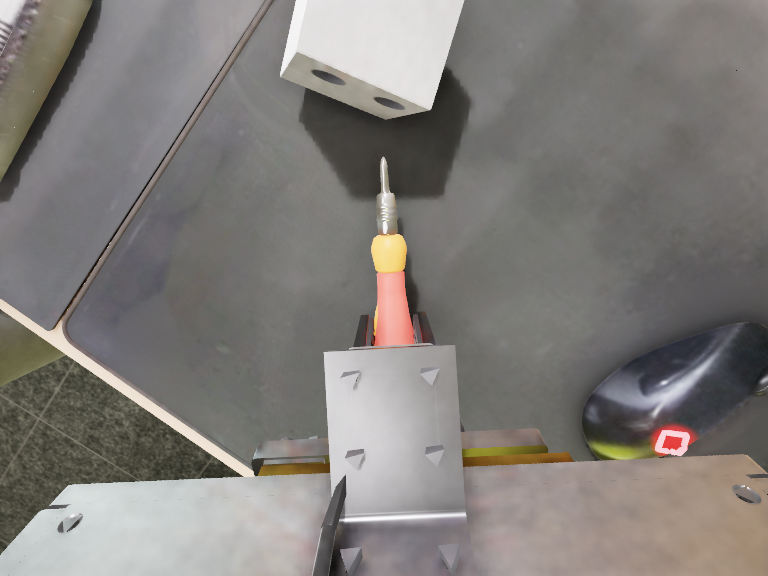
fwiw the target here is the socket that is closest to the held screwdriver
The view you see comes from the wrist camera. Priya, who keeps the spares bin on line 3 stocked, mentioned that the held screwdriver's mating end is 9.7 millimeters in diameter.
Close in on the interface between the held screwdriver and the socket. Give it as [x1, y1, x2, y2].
[290, 50, 500, 260]
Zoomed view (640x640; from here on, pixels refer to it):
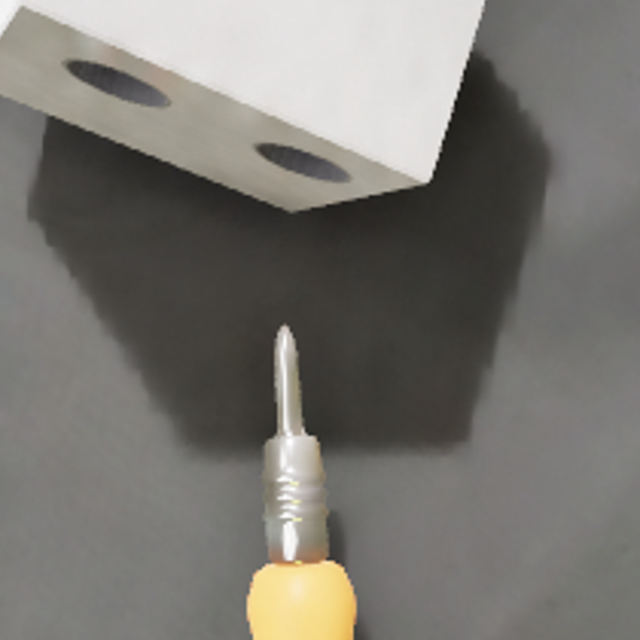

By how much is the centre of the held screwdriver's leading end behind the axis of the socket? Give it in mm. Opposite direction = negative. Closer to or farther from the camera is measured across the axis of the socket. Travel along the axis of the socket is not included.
0

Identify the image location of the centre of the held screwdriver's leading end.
[284, 326]

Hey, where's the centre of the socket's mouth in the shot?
[302, 163]

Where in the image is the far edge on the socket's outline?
[299, 173]

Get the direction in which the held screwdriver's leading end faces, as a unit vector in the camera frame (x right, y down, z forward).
[-0.07, -0.98, -0.21]

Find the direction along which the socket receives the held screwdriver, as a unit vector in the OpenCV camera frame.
[0.29, -0.93, -0.22]

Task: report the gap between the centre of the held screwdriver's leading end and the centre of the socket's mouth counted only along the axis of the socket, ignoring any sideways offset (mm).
22 mm

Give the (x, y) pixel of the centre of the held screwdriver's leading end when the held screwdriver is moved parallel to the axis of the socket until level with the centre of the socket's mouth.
[328, 171]
